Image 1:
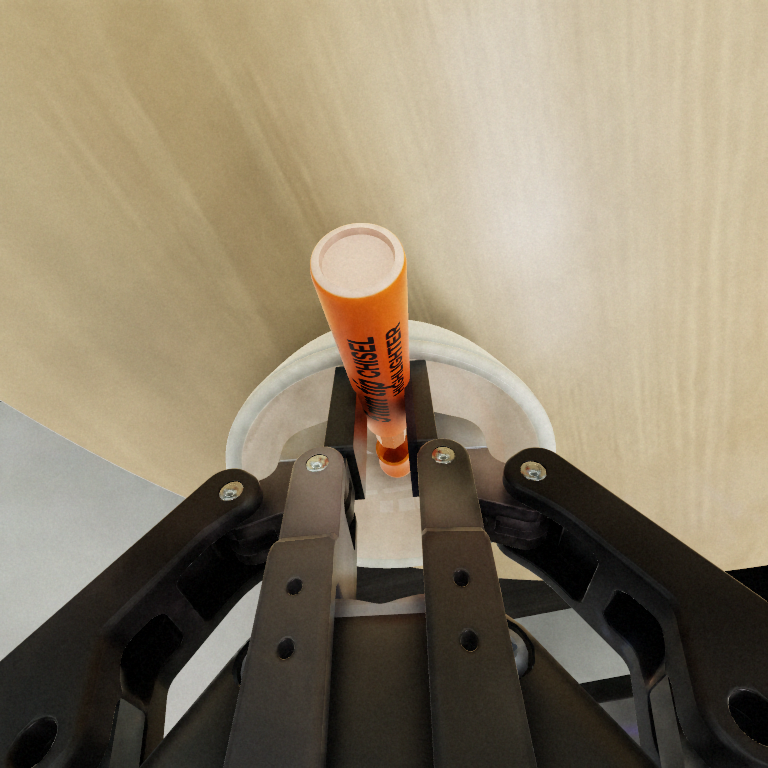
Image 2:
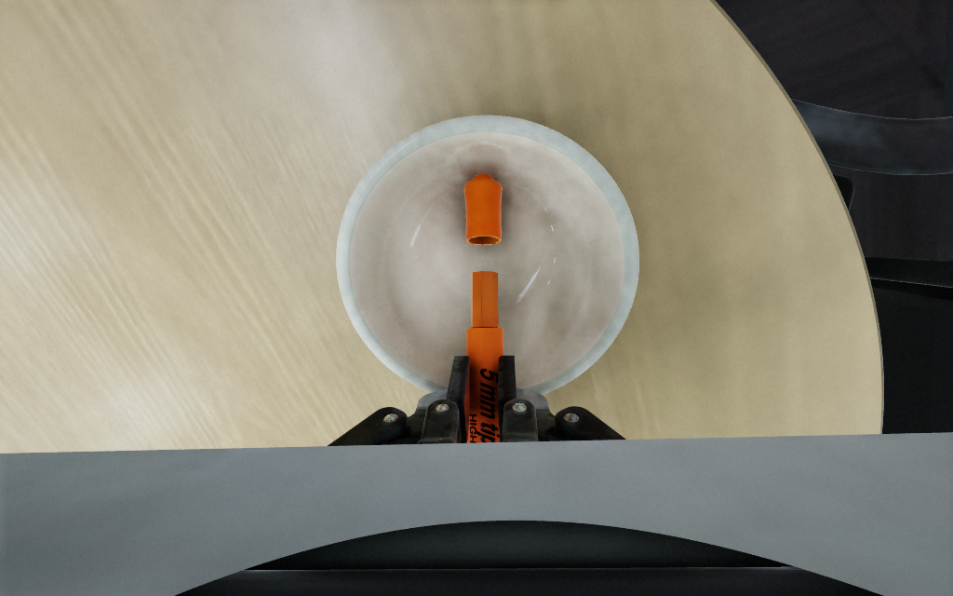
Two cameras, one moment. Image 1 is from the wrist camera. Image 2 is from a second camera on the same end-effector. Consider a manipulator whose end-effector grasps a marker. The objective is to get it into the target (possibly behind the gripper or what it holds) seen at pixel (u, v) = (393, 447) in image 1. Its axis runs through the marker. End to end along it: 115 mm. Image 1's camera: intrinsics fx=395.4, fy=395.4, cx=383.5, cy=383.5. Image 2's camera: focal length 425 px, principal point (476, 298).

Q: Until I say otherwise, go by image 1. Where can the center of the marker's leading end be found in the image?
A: (391, 434)
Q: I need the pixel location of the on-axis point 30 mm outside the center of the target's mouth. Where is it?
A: (389, 429)
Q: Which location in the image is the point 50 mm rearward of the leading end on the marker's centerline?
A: (383, 392)
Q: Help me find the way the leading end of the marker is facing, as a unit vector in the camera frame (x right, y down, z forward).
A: [0.07, 0.39, 0.92]
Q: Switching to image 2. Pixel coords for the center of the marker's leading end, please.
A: (484, 273)
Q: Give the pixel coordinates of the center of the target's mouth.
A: (483, 240)
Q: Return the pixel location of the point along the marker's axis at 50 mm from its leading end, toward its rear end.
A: (484, 377)
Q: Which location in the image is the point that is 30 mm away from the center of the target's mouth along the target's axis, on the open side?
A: (484, 301)
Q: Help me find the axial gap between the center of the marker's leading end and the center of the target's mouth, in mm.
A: 16.2 mm
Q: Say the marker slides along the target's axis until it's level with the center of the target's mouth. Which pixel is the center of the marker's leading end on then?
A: (484, 241)
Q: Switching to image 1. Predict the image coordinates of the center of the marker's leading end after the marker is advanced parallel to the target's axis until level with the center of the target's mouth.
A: (393, 443)
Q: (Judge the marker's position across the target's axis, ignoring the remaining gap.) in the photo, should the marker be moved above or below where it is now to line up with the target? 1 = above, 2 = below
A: 2
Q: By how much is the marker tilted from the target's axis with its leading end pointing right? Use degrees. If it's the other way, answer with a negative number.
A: 0
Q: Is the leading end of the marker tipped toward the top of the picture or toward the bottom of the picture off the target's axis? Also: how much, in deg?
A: 0°
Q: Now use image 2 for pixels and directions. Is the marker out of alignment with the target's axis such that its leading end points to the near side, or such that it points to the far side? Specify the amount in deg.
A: 0°
